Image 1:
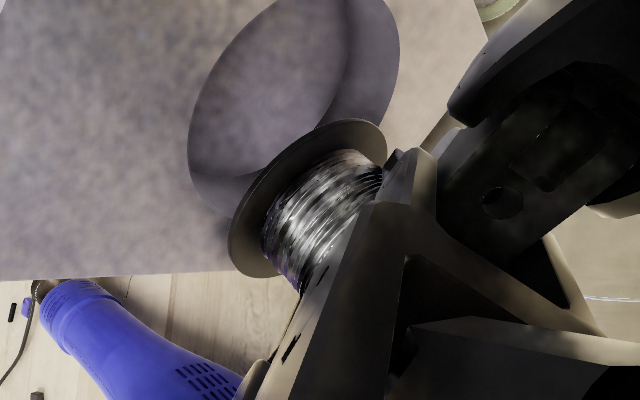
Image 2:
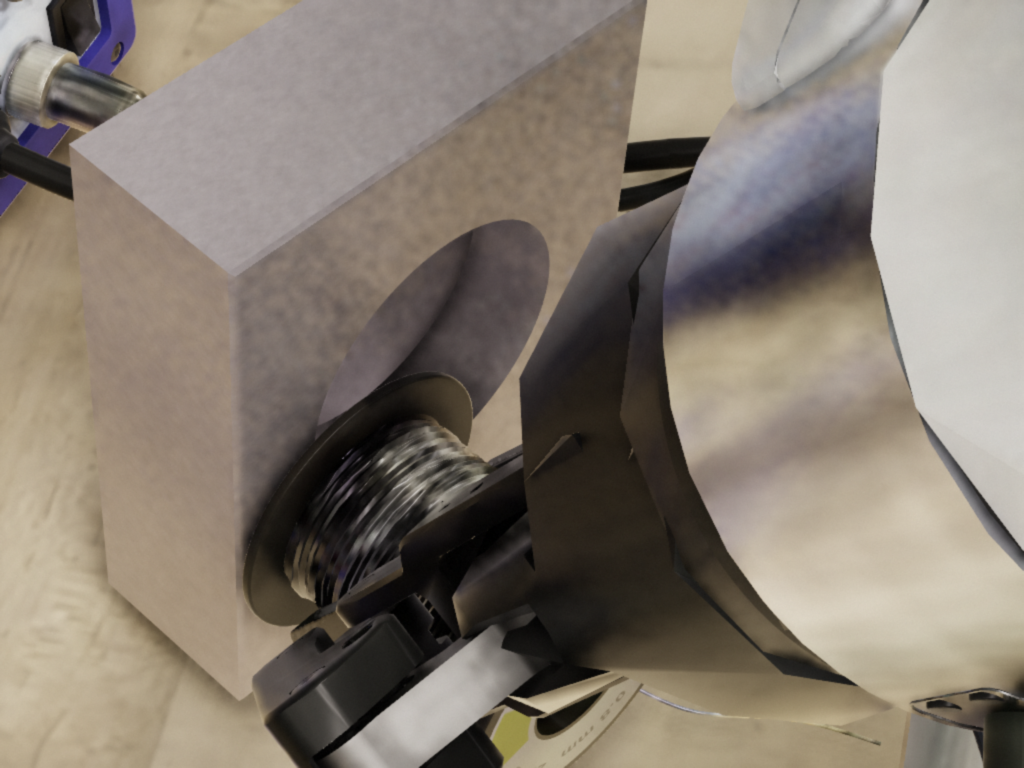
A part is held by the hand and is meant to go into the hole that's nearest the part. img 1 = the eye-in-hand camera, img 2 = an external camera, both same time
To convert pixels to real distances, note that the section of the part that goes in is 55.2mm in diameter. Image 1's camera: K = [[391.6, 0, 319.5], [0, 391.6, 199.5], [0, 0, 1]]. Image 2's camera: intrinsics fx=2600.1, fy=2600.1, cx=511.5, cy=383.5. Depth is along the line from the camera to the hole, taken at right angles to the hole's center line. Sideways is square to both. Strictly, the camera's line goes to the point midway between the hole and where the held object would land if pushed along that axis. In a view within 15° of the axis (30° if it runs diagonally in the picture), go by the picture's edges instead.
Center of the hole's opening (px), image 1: (308, 121)
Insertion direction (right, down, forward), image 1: [-0.63, -0.61, 0.48]
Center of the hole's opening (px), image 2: (435, 359)
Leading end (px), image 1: (312, 203)
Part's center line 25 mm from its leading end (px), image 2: (455, 580)

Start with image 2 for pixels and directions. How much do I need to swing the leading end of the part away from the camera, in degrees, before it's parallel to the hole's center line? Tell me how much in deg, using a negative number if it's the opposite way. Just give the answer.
-0.3

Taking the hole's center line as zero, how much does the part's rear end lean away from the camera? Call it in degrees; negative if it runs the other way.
-0.3
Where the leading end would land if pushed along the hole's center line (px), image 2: (351, 493)
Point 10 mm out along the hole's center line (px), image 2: (475, 390)
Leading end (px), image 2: (356, 497)
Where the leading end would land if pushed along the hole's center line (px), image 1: (310, 200)
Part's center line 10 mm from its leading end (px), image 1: (335, 226)

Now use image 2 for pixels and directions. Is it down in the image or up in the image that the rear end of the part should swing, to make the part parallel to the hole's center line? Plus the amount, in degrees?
0.2° up
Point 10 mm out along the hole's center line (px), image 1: (336, 144)
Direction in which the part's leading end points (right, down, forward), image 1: [-0.62, -0.61, 0.48]
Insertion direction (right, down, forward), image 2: [-0.72, -0.56, 0.41]

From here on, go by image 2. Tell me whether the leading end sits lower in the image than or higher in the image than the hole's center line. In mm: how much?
27.9 mm lower
